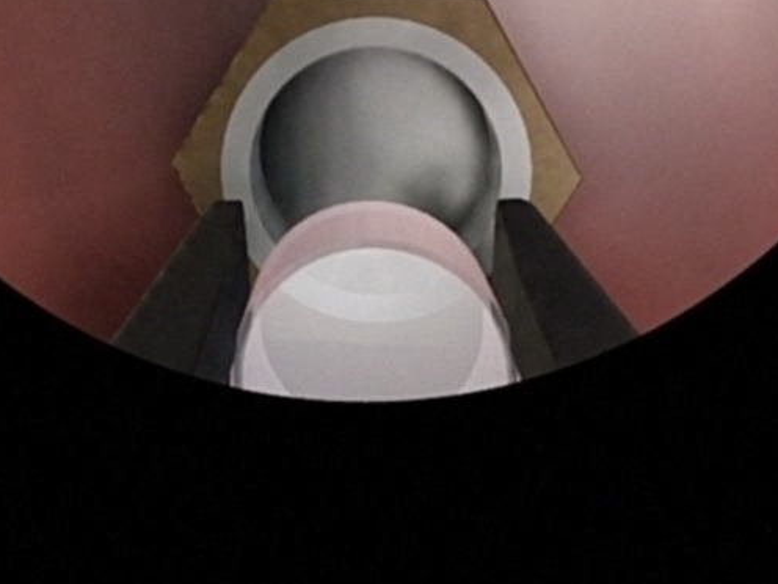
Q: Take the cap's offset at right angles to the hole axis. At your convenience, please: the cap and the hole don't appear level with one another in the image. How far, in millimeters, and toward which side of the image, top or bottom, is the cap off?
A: Toward the bottom, 14 mm
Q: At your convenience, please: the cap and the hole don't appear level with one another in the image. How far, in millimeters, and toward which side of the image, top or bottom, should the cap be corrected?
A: Toward the top, 14 mm
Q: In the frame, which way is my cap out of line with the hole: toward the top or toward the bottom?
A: bottom
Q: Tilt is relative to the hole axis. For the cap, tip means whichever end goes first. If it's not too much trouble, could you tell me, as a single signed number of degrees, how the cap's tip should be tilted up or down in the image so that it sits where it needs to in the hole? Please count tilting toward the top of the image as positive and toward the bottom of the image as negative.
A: +3°
